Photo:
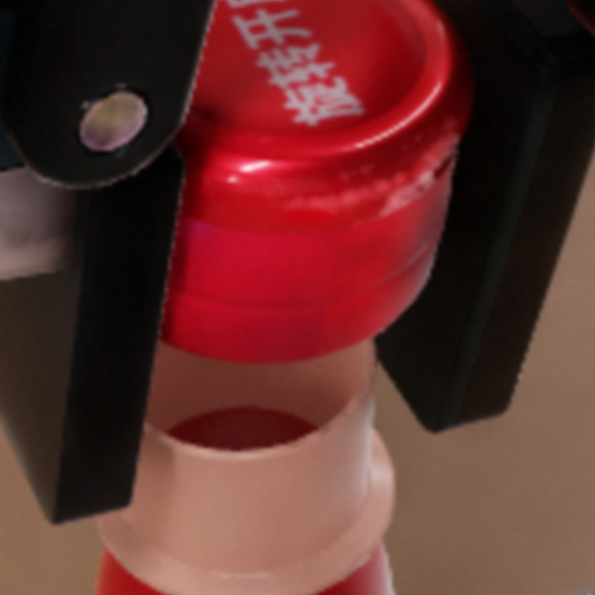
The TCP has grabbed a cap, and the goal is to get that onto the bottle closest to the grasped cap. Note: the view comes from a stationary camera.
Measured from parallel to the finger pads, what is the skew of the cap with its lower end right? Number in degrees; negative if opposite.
1
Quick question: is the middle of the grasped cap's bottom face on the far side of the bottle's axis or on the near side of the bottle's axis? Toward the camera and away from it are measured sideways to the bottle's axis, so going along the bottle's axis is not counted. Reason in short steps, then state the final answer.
Lower end at [253, 241], bottle at [240, 358]
Gap along the axis ≈ 17.8 mm
Pushed straight on, it lands at [251, 391]
Its miss has a component of 32.9 px to the near side
Scale that way ≈ 8.19 px/mm
Offset = 32.9 / 8.19 = 4.0 mm
Answer: Near side
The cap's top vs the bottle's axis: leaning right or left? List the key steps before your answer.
Lower end at [253, 241]
10 mm back along its center line: [268, 144]
If it were straight, that would be at [254, 144]
The difference has a component of 14.2 px right
At about 13.34 px/mm, that's 14.2 / 13.34 = 1.1 mm
Its top leans asin(1.1 / 10) = 6° that way, so its lower end points left
Answer: Right
